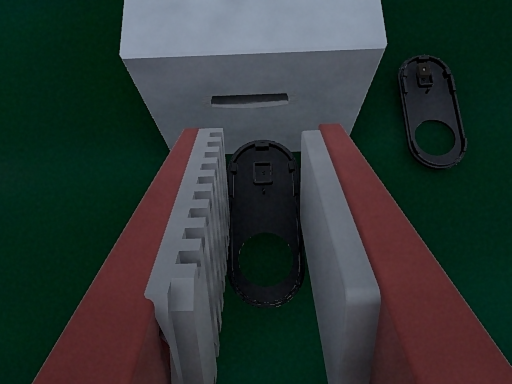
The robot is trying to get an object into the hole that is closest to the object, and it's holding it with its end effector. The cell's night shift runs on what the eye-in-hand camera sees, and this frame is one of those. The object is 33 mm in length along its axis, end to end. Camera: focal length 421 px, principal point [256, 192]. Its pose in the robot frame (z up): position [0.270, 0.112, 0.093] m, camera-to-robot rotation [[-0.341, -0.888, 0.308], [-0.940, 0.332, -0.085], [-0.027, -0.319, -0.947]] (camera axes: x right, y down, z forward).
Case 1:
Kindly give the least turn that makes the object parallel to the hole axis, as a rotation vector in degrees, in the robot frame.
[0, 0, 0]

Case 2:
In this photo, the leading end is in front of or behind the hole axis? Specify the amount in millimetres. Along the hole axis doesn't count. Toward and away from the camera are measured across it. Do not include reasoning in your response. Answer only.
Behind, 3.4 mm

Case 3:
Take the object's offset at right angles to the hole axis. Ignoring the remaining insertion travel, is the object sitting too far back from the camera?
Yes.

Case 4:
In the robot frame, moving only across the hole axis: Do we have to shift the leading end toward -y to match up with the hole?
No

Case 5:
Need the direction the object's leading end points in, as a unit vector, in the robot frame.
[0.95, -0.32, 0.01]

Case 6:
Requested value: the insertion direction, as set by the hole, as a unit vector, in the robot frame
[0.95, -0.31, 0.00]
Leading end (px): [261, 139]
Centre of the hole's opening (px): [249, 101]
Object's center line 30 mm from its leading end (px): [266, 292]
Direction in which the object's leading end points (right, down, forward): [-0.02, -0.95, 0.31]
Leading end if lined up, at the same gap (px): [250, 132]
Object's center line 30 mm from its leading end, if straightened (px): [267, 292]
